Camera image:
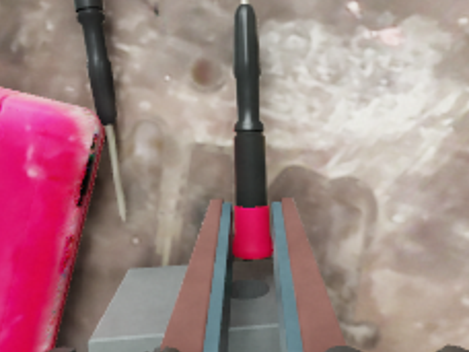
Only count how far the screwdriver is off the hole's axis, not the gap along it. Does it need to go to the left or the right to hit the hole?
left
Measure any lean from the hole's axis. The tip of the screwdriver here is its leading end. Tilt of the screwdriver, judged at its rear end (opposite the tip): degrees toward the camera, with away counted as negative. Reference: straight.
-3.7°
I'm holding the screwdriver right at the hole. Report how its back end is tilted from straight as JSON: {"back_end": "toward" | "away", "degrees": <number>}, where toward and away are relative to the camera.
{"back_end": "away", "degrees": 3.7}
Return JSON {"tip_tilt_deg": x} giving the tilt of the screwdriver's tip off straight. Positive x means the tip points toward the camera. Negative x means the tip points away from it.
{"tip_tilt_deg": 3.7}
